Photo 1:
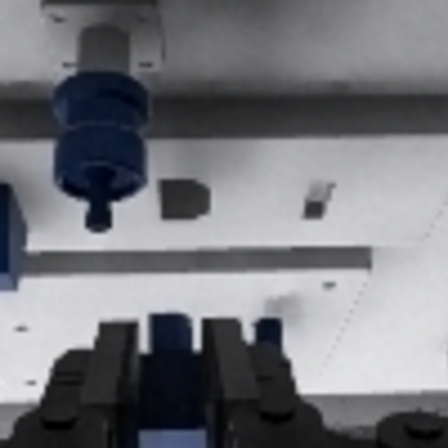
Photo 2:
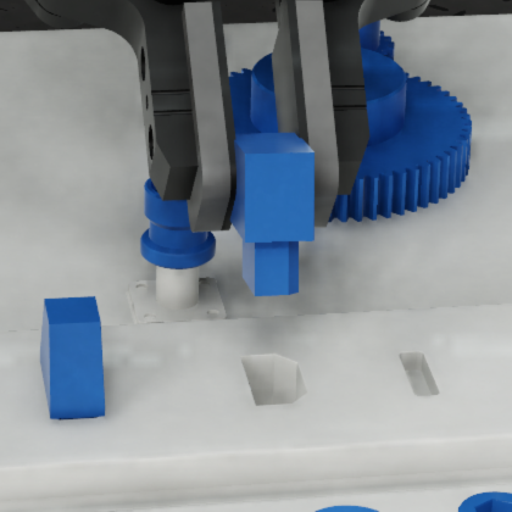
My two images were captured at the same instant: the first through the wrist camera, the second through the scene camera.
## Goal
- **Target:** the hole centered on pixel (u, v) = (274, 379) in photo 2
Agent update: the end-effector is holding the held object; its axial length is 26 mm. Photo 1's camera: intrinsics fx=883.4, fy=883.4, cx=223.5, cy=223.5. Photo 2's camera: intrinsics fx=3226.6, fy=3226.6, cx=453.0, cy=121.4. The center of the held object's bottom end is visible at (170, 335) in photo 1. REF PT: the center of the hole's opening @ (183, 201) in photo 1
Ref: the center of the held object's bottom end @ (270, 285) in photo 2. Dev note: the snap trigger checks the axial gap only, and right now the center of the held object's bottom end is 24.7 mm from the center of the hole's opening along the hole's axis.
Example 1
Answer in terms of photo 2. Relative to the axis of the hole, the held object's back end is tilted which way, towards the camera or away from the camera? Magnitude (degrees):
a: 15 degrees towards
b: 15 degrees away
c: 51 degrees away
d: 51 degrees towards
b
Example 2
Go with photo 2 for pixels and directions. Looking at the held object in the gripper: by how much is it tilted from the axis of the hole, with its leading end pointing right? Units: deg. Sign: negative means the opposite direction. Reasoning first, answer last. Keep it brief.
Leading end at (270, 285)
20 mm back along its center line: (271, 175)
If it were straight, that would be at (274, 184)
The difference has a component of 3.3 px left
At about 5.67 px/mm, that's 3.3 / 5.67 = 0.6 mm
Its back end leans asin(0.6 / 20) = 2° that way, so its leading end points right
Answer: 2
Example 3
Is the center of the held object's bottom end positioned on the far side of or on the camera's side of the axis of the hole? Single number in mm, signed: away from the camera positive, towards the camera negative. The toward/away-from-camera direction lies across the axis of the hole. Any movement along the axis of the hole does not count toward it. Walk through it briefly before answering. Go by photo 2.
Photo 2: leading end at (270, 285), hole at (274, 379)
Photo 1: leading end at (170, 335), hole at (183, 201)
Let g be the gap along the axis, d the offset away from photo 2's camera, and s the offset to the right in photo 2
s ≈ -1.2 mm
In photo 2 it looks 16.6 mm out along the axis: 0.87 g + 0.49 d = 16.6
In photo 1 it looks 26.4 mm out along the axis: 0.9 g - 0.43 d + 0.08 s = 26.4
Solving: g = 24.7 mm, d = -10.0 mm
Answer: -10.0
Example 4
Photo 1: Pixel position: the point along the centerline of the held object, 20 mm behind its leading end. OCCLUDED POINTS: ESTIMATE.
(172, 427)
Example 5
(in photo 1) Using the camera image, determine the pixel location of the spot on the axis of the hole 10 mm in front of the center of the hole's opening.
(184, 247)
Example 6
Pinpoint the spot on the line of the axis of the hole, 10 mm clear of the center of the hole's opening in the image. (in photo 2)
(276, 331)
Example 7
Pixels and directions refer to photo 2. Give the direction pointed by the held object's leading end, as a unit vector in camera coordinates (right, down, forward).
[-0.01, 0.99, 0.16]
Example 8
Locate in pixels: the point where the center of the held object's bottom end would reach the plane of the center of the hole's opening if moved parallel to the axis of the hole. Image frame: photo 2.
(266, 406)
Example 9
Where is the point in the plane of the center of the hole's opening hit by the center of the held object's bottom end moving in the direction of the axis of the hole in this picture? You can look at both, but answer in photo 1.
(170, 222)
